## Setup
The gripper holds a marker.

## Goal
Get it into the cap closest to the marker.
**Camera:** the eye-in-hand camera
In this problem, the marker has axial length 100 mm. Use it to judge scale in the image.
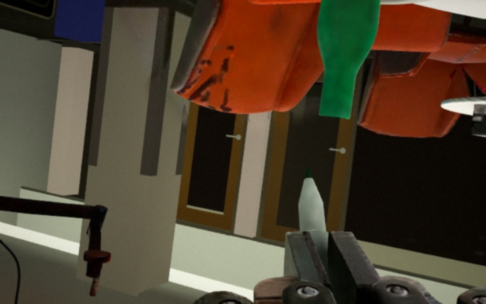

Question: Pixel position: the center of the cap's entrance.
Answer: (334, 117)
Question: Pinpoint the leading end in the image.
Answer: (307, 166)
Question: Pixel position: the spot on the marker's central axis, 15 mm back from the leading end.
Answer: (310, 206)
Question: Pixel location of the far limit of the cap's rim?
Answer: (333, 117)
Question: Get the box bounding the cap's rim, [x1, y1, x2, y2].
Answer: [320, 115, 347, 118]
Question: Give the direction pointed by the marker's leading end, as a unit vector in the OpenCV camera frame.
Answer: [-0.02, -0.89, 0.45]
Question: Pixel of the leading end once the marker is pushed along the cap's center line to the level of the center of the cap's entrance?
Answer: (314, 114)
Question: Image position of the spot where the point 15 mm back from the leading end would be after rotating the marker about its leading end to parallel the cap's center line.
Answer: (301, 208)
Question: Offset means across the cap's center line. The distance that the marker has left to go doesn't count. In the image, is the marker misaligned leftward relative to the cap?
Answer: Yes
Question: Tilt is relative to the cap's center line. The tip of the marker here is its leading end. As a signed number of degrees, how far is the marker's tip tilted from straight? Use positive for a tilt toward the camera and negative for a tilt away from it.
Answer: -28.3°
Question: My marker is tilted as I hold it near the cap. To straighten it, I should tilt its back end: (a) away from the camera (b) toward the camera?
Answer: a
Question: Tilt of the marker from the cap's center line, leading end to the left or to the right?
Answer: left
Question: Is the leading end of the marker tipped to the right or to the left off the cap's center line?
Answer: left
